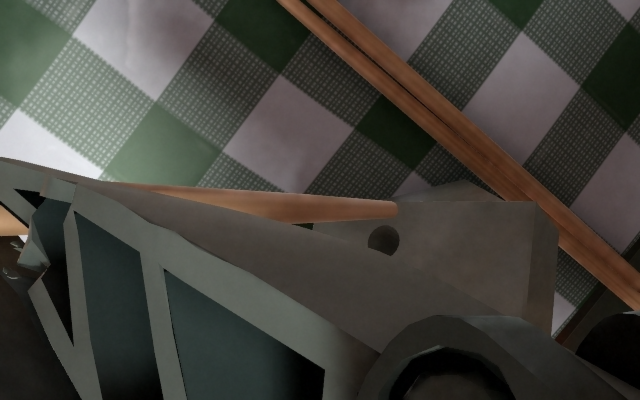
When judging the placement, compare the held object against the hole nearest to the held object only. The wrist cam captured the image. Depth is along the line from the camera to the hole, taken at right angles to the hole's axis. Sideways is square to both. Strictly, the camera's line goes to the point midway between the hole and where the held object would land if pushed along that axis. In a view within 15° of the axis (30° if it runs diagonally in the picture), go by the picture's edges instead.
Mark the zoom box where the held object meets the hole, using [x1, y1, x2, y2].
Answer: [310, 150, 460, 300]
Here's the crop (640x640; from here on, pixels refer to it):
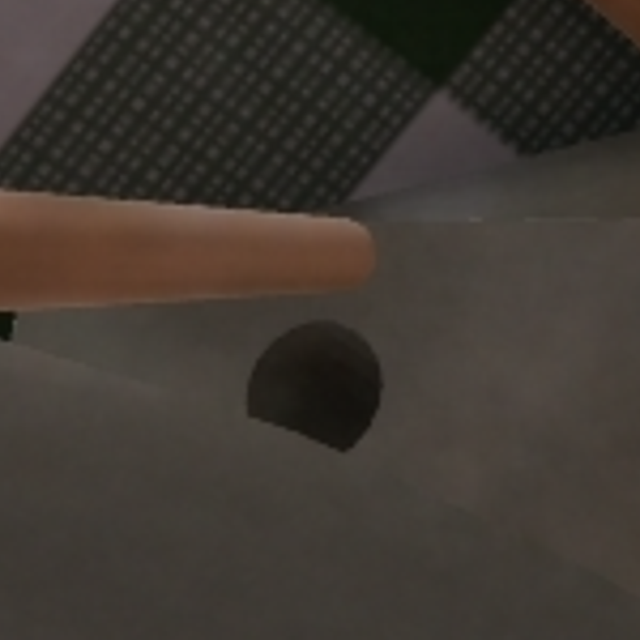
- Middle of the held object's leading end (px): [347, 254]
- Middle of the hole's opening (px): [313, 392]
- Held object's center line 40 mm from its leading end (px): [60, 251]
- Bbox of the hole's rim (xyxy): [245, 321, 382, 465]
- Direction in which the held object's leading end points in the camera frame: [0.44, 0.02, 0.90]
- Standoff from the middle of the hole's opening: 10.7 mm
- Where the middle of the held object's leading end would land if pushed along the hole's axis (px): [418, 308]
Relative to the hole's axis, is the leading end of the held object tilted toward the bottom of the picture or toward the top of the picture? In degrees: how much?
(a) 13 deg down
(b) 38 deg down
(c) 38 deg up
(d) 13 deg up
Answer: d
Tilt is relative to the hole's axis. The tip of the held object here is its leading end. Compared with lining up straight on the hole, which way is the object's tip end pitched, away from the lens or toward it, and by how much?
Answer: Away from the lens, 14°
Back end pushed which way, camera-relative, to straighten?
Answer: Away from the camera.
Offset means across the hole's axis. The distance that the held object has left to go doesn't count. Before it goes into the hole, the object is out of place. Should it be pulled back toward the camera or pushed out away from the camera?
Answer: Pushed out
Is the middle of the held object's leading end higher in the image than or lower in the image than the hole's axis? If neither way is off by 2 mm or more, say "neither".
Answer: Higher
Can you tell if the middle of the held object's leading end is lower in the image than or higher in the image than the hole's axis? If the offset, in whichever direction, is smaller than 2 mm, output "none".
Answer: Higher
